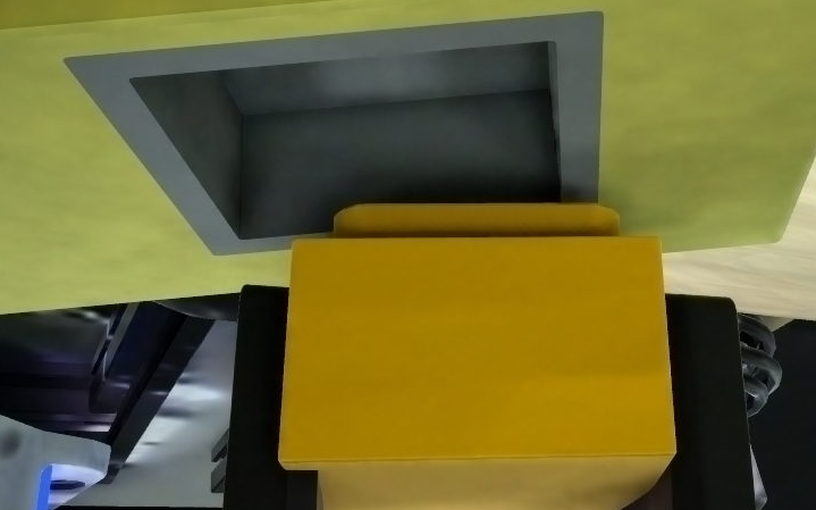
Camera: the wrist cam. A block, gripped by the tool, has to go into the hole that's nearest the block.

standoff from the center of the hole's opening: 3.6 mm

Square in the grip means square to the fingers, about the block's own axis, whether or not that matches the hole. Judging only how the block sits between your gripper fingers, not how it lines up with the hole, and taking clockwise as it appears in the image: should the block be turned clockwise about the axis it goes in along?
Yes

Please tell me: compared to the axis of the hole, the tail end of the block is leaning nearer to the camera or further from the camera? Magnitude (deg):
0°

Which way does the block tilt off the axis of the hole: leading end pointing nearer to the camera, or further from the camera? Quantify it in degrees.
0°

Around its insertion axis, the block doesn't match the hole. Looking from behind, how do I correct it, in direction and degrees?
Counter-clockwise by 5°

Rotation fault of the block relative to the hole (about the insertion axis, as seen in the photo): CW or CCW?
CW

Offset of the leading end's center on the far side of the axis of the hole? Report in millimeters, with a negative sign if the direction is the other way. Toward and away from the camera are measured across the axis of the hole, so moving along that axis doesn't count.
16.5
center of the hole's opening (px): [376, 154]

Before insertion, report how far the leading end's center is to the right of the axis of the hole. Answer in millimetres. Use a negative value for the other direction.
9.0

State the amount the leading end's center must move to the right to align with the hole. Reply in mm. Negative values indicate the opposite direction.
-9.0
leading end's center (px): [477, 255]
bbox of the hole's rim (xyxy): [126, 40, 562, 240]
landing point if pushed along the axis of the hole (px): [475, 222]
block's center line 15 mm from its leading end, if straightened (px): [487, 401]
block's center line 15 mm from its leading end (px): [478, 402]
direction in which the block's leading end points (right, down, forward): [-0.03, -0.91, 0.42]

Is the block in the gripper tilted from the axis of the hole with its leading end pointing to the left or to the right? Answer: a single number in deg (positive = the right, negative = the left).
3

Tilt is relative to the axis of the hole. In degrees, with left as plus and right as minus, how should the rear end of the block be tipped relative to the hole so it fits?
-3°
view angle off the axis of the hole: 63°
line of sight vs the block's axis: 68°
